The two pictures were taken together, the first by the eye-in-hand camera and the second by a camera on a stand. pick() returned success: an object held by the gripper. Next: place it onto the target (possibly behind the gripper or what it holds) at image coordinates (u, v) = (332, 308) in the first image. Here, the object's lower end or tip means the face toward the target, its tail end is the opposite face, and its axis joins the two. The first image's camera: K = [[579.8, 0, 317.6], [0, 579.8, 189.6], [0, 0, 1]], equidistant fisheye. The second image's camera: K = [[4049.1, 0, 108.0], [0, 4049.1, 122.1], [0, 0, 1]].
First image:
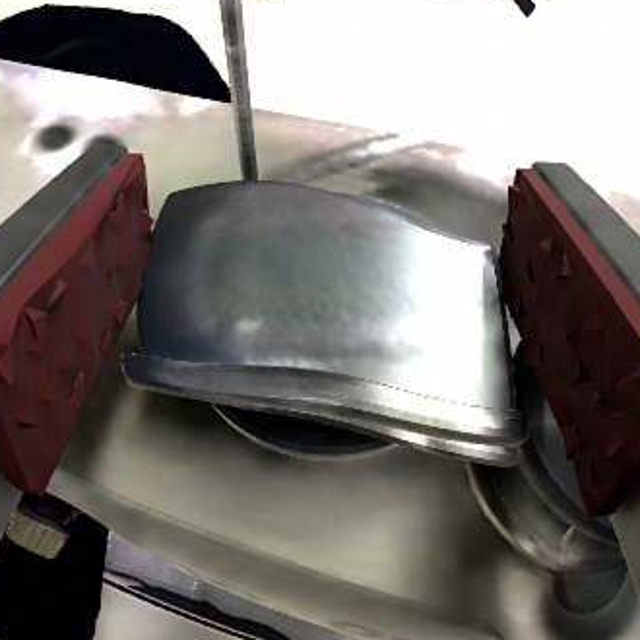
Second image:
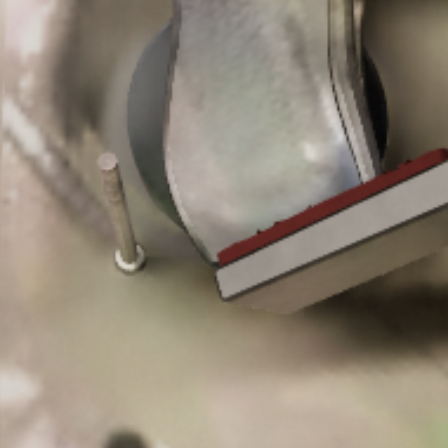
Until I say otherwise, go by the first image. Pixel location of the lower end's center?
x=330, y=306

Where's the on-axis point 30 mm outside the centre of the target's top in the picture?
x=340, y=176

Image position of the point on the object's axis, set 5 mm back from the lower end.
x=331, y=290

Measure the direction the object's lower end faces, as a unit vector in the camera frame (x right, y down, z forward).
[-0.01, 0.56, 0.83]

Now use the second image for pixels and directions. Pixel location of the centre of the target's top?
x=255, y=115

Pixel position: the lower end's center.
x=267, y=103

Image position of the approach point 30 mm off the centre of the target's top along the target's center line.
x=248, y=49

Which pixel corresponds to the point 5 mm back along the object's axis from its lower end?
x=266, y=92

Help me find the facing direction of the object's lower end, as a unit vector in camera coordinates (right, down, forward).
[0.06, 0.32, 0.95]

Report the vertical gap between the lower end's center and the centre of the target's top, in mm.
5 mm

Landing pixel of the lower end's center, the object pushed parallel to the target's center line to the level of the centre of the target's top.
x=268, y=113

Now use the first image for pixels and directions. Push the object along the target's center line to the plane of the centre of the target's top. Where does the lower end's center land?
x=329, y=320

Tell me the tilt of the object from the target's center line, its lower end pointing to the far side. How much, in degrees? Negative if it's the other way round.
1

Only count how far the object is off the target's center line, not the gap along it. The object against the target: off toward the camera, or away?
toward the camera

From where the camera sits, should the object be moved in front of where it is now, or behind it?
behind

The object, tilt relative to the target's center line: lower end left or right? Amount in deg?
0°
